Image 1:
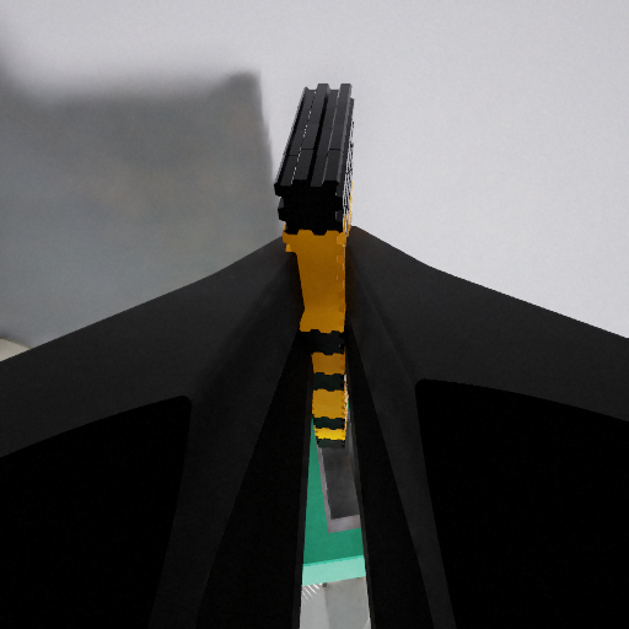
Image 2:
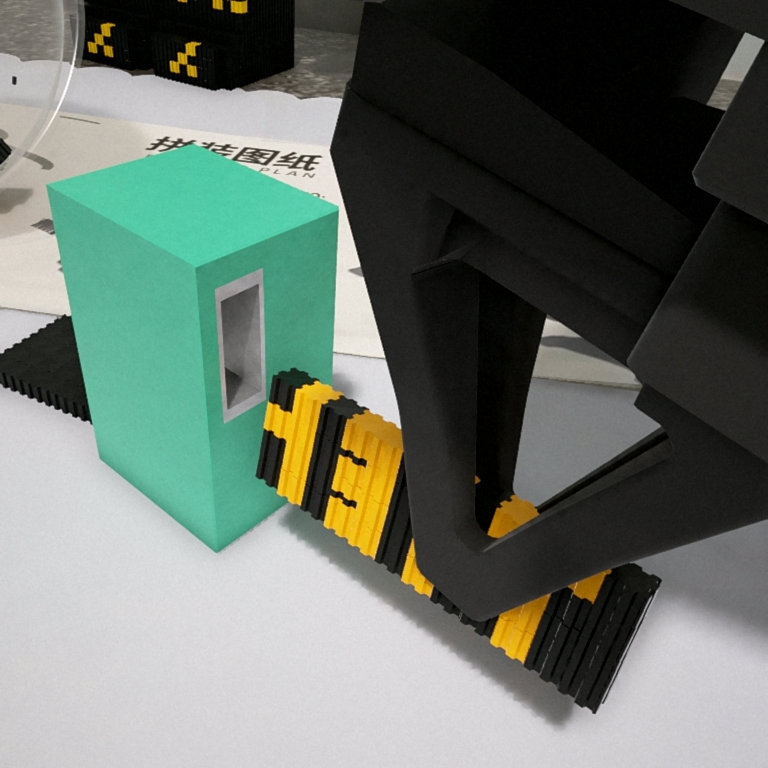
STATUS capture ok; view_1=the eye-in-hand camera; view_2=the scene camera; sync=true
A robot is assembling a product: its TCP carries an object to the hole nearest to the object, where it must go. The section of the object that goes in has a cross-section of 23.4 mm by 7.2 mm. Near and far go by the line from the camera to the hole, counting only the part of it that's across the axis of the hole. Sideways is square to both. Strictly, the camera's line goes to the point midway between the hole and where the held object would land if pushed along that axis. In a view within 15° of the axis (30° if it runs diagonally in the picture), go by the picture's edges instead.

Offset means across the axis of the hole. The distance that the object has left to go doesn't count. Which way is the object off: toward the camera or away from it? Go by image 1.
Away from the camera, 12.6 mm.
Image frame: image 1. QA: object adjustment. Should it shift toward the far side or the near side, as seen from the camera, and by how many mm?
Near side, 12.6 mm
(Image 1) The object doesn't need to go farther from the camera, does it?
No, it doesn't.
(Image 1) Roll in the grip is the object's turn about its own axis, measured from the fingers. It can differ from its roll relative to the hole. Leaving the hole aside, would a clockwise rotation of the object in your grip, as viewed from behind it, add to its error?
Yes
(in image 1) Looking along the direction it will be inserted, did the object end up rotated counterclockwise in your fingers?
No
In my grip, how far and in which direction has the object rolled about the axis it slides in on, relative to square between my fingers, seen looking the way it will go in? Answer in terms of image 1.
5.9° clockwise
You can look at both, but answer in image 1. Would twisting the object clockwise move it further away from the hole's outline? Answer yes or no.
Yes
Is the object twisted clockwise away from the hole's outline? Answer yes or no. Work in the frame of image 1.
Yes
